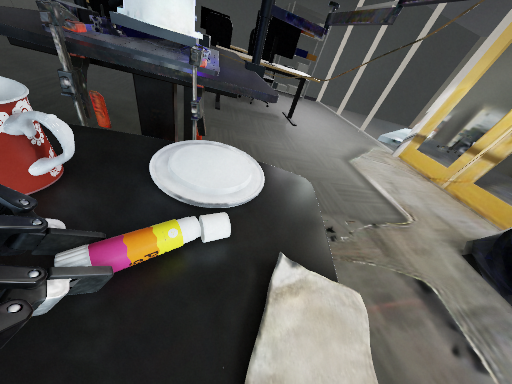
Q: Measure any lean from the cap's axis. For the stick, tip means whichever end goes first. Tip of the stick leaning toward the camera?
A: No

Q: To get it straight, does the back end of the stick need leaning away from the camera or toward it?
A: Away from the camera

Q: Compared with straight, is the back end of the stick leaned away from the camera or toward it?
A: Toward the camera

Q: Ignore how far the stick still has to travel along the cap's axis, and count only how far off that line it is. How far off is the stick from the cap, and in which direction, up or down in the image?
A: 4.2 mm up

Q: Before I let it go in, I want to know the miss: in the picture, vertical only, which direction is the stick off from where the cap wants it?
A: Up

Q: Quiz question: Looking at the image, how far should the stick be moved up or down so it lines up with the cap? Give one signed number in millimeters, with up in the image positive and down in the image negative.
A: -4.2 mm

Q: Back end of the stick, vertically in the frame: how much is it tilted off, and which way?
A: 9°, down

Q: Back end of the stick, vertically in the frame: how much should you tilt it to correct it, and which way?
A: 9°, up

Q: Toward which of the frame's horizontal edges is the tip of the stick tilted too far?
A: Toward the top edge
